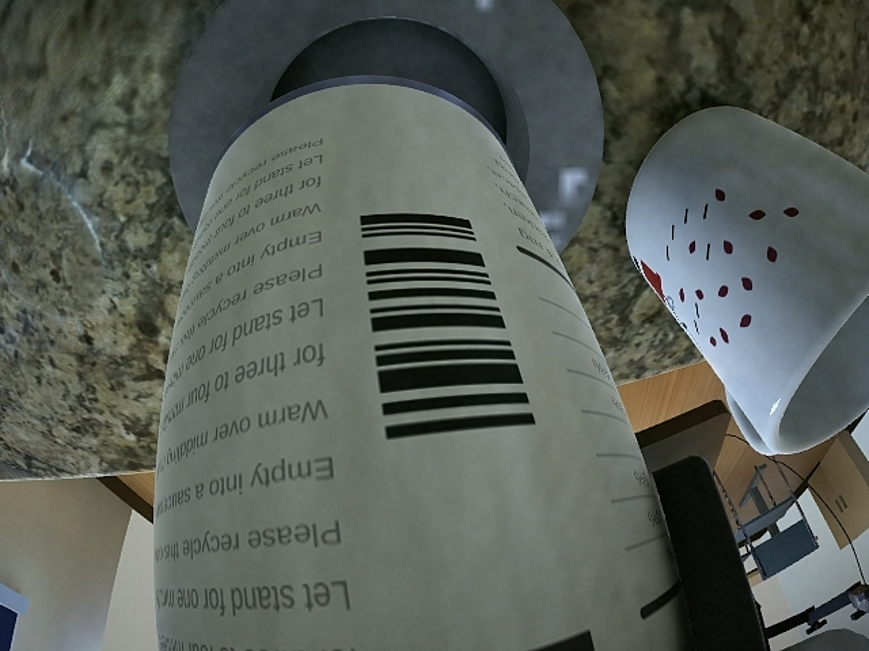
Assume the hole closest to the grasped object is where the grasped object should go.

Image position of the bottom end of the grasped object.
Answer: (362, 221)
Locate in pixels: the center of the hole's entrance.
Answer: (386, 163)
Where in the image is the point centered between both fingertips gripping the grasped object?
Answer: (436, 528)
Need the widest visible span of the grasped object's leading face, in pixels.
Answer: 311 px
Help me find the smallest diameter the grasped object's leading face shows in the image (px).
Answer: 240 px
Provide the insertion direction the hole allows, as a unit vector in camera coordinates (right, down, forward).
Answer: [-0.11, -0.63, 0.77]
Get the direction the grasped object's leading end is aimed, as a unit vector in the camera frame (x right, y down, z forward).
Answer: [-0.18, -0.81, 0.56]
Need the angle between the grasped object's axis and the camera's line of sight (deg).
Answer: 41°
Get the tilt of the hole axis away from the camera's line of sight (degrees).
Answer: 18°
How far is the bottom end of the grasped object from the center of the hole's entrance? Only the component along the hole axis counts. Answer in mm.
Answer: 20.7 mm
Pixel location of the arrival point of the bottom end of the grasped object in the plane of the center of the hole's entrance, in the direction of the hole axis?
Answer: (365, 190)
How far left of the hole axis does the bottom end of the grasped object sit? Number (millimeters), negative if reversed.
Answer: 5.7
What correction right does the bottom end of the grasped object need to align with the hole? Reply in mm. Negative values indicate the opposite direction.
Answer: 5.7
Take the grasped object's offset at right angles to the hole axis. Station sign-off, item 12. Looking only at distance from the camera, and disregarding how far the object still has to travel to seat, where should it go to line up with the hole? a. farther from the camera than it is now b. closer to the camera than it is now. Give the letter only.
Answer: b
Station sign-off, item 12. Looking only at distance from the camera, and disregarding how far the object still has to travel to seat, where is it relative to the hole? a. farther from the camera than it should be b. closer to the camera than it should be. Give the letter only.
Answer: a
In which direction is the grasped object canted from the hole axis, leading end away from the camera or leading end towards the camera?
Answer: Towards
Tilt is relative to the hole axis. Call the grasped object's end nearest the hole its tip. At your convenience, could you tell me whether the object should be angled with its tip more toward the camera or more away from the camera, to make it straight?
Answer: Away
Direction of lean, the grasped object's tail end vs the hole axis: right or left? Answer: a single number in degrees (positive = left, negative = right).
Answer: -6
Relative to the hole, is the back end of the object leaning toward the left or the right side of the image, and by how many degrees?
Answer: Toward the right side, 6 degrees
